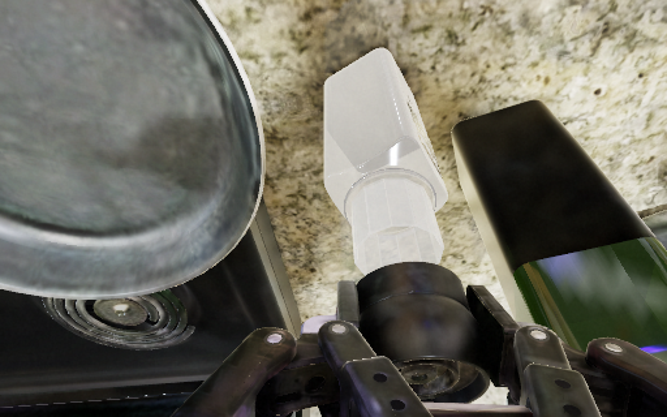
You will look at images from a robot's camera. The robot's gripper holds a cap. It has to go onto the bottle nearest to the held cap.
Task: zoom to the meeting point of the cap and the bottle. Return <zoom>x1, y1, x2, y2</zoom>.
<zoom>270, 147, 540, 417</zoom>
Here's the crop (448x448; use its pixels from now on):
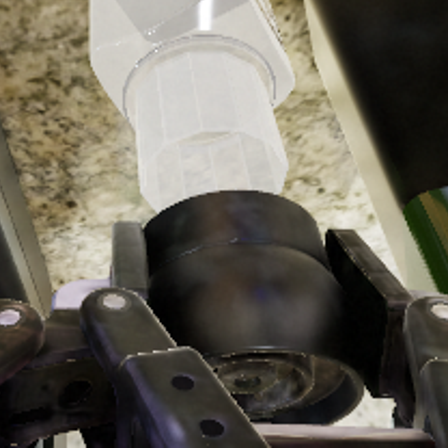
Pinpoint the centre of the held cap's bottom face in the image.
(226, 248)
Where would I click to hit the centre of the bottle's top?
(212, 179)
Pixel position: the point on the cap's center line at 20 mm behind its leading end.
(237, 320)
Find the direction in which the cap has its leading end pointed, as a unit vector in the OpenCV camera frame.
[0.00, -0.68, 0.74]
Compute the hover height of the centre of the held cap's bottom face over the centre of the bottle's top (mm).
22
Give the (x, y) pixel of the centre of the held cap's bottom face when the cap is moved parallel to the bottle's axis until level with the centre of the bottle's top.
(214, 183)
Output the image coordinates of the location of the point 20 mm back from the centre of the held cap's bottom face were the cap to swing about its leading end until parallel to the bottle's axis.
(239, 319)
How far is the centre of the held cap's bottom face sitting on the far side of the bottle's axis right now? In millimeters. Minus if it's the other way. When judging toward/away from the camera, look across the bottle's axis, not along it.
+2
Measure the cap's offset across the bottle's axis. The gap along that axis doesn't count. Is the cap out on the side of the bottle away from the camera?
Yes
